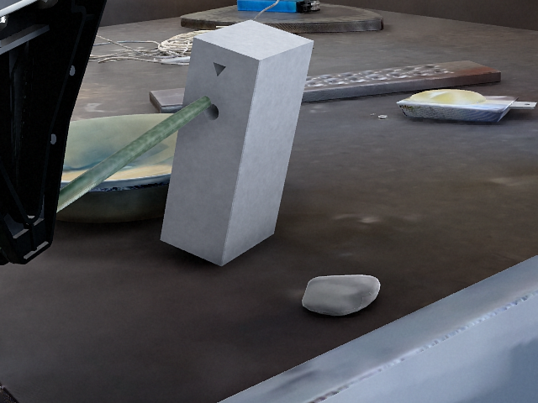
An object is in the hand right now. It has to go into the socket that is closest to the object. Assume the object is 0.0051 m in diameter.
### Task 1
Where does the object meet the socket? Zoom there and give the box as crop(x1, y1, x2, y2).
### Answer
crop(130, 40, 230, 140)
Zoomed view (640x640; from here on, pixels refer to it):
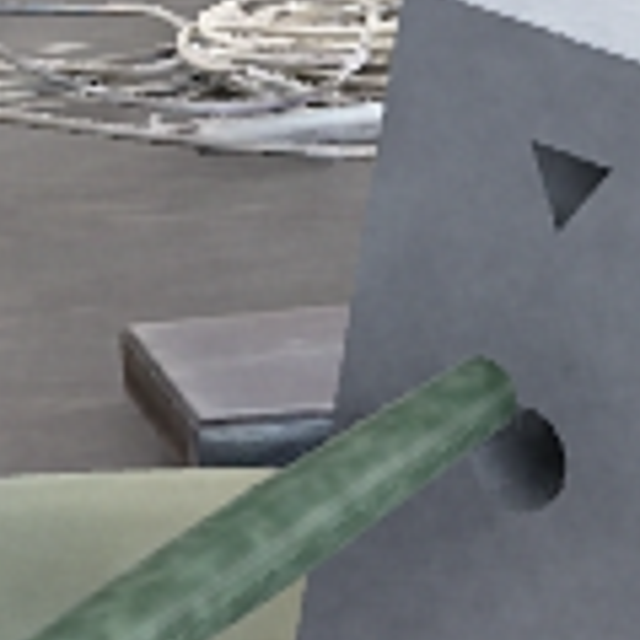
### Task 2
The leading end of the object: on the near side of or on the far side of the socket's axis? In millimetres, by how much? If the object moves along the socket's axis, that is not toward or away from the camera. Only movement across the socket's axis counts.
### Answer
Near side, 2.4 mm
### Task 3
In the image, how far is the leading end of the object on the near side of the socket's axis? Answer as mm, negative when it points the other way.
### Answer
2.4
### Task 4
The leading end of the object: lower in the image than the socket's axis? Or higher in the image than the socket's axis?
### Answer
Higher
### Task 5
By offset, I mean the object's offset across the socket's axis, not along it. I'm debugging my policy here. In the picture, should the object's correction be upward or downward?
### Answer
Downward
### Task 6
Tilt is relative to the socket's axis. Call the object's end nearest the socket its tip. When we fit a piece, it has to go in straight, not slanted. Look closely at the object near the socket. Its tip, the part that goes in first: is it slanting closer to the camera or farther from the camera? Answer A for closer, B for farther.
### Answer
A
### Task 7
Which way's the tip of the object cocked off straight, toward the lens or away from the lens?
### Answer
Toward
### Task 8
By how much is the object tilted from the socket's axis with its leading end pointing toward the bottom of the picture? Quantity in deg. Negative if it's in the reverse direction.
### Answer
-8
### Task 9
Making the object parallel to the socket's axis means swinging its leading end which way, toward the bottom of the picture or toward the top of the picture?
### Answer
Down
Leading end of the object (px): [494, 385]
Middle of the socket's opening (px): [518, 459]
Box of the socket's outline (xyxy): [471, 404, 565, 513]
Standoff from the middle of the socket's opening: 3.1 mm
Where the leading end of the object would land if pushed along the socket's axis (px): [525, 373]
